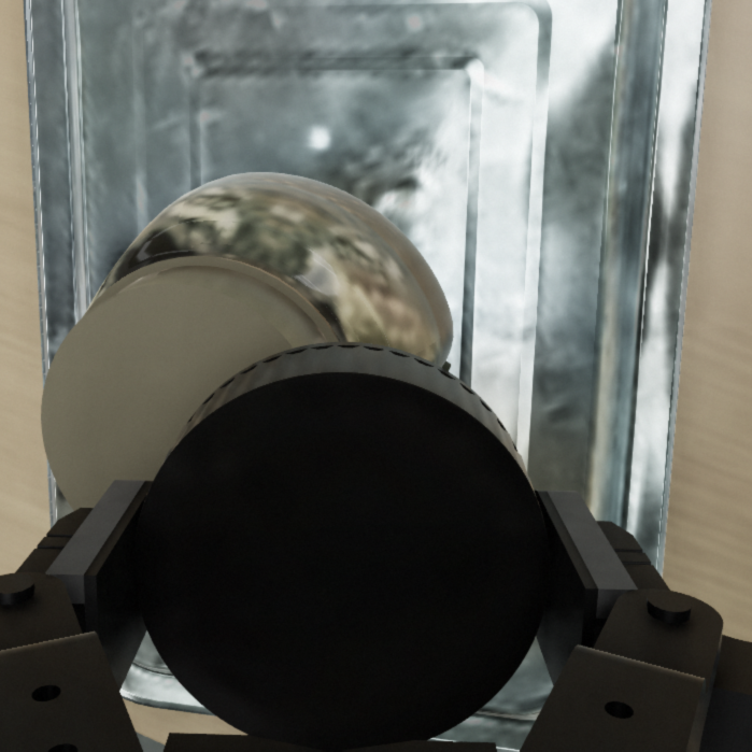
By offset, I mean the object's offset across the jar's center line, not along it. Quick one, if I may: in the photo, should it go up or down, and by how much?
Up, 11.6 mm

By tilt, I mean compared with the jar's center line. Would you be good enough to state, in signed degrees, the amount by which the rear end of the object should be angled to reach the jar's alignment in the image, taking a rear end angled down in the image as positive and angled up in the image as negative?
-1.5°

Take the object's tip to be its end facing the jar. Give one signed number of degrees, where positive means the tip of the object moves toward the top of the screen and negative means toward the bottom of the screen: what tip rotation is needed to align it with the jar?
-1.5

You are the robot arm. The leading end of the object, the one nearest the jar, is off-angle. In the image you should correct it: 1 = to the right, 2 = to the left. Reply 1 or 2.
1

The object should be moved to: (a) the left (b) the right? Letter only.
a

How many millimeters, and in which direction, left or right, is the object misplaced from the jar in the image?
32.3 mm, right

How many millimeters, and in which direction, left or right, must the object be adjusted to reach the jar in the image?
32.3 mm, left
